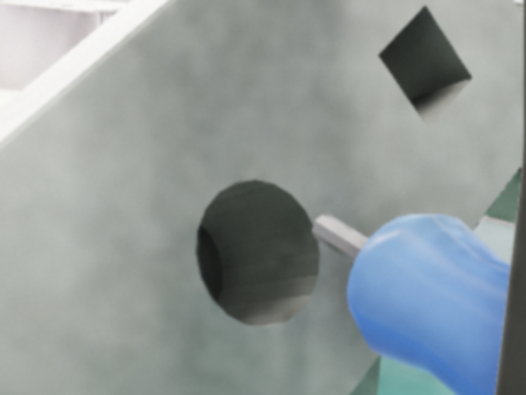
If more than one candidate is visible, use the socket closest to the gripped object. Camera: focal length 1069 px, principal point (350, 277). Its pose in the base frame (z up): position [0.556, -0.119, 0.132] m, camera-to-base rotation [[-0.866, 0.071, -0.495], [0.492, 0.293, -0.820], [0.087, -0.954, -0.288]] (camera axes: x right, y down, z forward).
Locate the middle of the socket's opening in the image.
(260, 253)
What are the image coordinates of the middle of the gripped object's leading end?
(322, 226)
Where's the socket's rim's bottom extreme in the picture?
(276, 325)
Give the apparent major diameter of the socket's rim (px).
147
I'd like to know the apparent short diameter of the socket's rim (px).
121
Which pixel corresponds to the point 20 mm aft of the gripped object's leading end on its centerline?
(415, 284)
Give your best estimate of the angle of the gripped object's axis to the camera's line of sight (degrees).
46
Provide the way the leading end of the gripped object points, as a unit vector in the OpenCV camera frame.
[-0.63, -0.41, 0.66]
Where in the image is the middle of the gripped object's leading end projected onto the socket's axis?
(286, 247)
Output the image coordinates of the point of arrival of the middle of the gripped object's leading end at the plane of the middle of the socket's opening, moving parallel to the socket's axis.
(296, 232)
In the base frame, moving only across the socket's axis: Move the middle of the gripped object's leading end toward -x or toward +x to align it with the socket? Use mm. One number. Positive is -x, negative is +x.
-6.7
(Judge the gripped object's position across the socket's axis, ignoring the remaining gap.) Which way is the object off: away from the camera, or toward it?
away
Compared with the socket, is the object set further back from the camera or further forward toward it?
Further back
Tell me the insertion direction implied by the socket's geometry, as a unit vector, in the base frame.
[0.16, -0.91, -0.37]
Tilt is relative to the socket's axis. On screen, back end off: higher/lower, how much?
Lower, 30°
